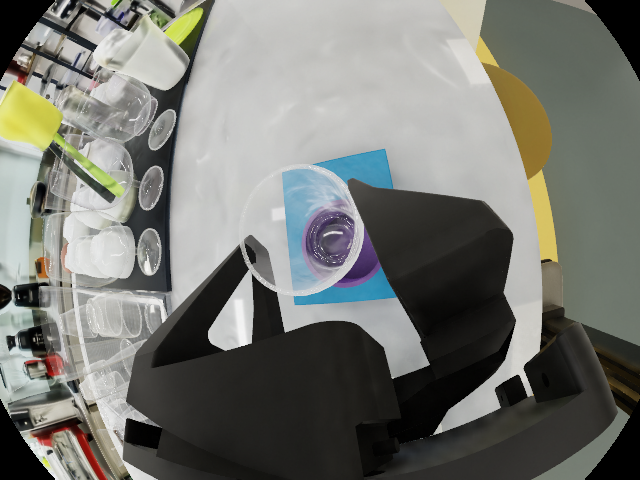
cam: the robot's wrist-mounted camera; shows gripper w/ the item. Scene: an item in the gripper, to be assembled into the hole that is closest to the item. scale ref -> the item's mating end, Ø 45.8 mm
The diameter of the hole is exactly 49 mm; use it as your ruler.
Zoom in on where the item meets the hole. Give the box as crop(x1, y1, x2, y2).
crop(270, 160, 450, 340)
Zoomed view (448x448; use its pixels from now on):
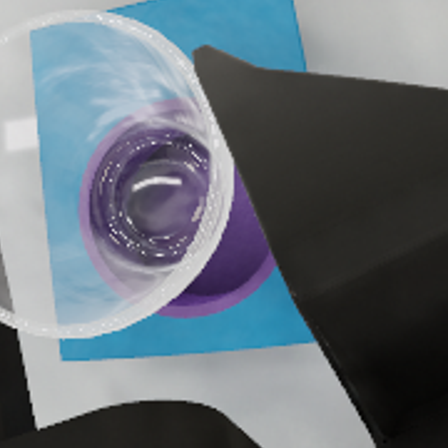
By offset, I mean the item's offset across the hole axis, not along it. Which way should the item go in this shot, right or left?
It should go right.
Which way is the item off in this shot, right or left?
It's off to the left.
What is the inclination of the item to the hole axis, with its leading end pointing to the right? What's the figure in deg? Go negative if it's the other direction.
0
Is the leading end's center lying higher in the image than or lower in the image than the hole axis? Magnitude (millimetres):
higher, 2.0 mm
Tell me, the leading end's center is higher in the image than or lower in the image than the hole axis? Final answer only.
higher
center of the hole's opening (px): (181, 206)
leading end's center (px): (159, 198)
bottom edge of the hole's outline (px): (181, 306)
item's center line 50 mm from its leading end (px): (77, 173)
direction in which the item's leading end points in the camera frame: [0.33, 0.08, 0.94]
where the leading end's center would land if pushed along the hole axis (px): (162, 199)
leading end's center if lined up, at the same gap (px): (178, 205)
